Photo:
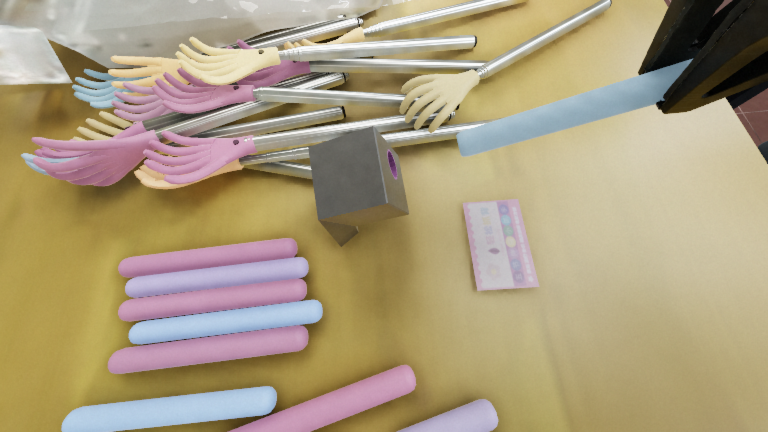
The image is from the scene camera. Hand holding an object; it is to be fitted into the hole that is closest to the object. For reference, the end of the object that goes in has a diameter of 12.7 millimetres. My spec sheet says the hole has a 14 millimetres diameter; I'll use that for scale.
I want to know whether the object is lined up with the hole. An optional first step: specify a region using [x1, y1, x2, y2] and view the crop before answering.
[380, 10, 650, 280]
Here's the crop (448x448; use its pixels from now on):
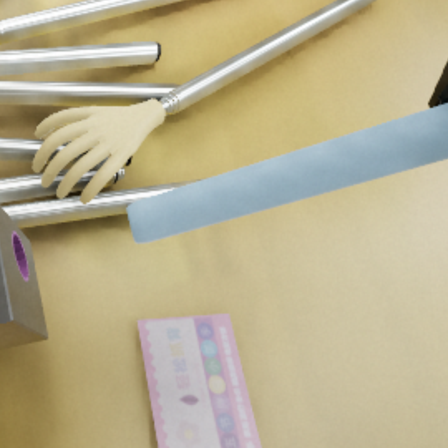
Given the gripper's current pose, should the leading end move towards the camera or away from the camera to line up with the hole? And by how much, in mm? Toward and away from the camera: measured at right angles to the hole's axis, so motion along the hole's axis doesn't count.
Can't tell exactly from this view: somewhere between 8.0 mm towards and 4.0 mm away. I'd look again from closer, or from another side.
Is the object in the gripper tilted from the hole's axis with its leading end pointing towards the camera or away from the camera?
Away
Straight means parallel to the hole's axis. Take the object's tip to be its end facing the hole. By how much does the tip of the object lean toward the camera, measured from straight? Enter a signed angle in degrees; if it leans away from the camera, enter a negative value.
-3°
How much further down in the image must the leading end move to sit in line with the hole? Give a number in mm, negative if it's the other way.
0.2
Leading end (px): (130, 225)
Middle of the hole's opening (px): (20, 256)
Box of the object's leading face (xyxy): [125, 205, 135, 244]
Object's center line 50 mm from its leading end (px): (324, 167)
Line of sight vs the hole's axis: 78 degrees
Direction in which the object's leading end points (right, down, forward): [-0.92, 0.21, 0.33]
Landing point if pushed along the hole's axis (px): (22, 255)
